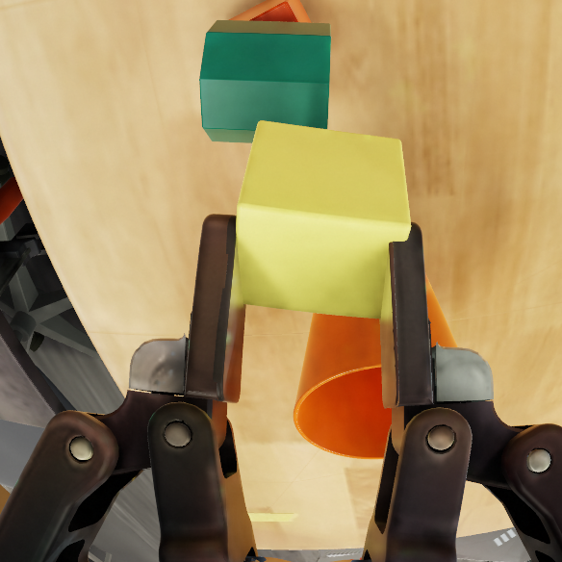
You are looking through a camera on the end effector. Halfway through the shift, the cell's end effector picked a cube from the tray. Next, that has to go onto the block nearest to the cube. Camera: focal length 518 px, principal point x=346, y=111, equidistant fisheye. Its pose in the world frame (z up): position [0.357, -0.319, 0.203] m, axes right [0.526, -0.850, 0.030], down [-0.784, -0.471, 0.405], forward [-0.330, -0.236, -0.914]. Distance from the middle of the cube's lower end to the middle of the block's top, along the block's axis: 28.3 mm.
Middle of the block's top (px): x=263, y=106
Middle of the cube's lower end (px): x=321, y=181
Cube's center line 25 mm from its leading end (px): x=319, y=247
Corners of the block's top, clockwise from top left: x=199, y=76, x=330, y=82, x=327, y=136, x=201, y=129
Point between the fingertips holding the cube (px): x=313, y=231
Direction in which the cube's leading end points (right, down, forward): [-0.02, -0.43, 0.90]
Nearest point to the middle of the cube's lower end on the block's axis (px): x=250, y=153
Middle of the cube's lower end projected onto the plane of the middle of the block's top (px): x=322, y=131
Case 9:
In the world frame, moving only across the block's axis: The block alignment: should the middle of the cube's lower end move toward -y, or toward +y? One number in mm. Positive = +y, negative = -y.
18.8
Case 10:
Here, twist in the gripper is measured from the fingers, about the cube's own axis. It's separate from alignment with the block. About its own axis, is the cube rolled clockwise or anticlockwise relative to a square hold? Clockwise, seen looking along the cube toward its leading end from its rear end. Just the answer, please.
Clockwise
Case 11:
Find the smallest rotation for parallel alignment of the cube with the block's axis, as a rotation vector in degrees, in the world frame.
[0, 2, 0]
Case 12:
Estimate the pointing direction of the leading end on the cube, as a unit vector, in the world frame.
[0.03, 0.00, -1.00]
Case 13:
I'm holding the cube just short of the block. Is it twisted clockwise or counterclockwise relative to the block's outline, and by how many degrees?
Clockwise, 5.4 degrees.
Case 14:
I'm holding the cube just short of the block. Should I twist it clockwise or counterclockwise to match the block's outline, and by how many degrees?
Counterclockwise, 5.4 degrees.
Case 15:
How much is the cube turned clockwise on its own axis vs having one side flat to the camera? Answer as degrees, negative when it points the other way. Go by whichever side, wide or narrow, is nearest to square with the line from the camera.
5.7
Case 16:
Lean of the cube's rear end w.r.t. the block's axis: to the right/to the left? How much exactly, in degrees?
Left, 0.4°
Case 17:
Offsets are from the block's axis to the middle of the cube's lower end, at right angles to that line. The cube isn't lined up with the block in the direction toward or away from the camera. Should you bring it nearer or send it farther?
Nearer
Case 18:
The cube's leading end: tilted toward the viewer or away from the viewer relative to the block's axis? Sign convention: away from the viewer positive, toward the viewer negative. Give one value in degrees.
-1.8
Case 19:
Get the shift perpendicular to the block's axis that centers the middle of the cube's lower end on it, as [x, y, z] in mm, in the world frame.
[-2.1, 18.8, 0.0]
